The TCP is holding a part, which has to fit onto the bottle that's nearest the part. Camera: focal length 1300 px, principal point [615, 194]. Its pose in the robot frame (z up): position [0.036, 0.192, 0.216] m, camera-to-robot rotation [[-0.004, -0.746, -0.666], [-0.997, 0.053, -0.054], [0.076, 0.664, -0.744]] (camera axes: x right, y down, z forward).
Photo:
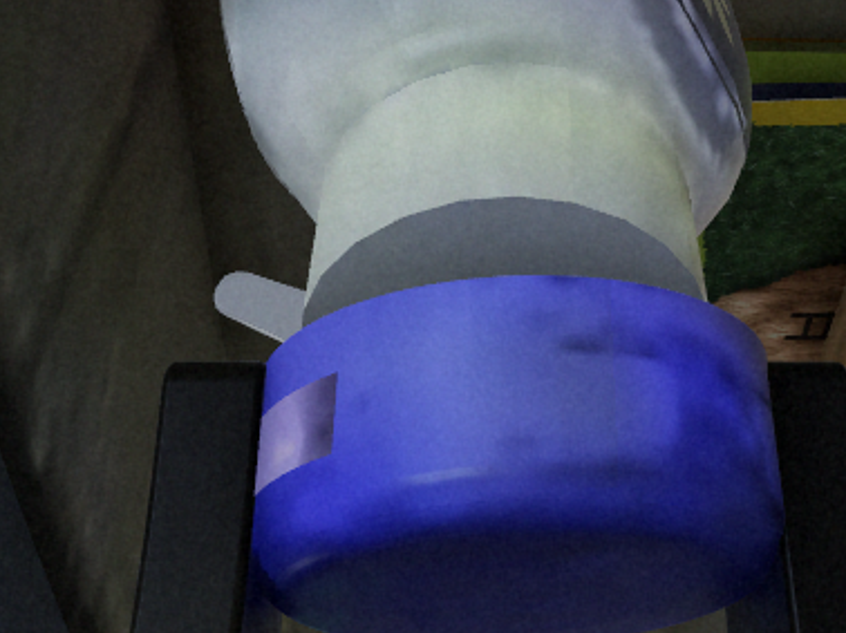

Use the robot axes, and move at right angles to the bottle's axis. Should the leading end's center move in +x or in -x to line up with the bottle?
-x
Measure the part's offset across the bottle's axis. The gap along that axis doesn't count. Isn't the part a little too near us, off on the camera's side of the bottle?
Yes
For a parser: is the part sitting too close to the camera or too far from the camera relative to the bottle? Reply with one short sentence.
It is too close to the camera.
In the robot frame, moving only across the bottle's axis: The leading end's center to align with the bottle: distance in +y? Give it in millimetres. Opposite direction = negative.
1
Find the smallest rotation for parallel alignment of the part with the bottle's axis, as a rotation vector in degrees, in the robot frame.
[1, 17, 0]
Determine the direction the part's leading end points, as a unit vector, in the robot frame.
[0.30, -0.01, -0.95]
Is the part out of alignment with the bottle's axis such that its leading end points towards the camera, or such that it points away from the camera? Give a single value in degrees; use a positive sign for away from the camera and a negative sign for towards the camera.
-17.4
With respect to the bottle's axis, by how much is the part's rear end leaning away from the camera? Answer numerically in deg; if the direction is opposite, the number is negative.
17.4
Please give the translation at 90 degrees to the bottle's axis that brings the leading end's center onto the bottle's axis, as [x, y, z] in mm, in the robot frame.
[-6.6, 1.0, 0.0]
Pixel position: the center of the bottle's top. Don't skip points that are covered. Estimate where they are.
[508, 347]
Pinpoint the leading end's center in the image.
[517, 380]
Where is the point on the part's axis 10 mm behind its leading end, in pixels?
[520, 501]
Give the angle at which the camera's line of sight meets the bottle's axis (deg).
48.3
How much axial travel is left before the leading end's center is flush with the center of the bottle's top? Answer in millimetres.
9 mm
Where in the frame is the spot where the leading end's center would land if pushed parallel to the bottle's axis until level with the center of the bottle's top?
[515, 295]
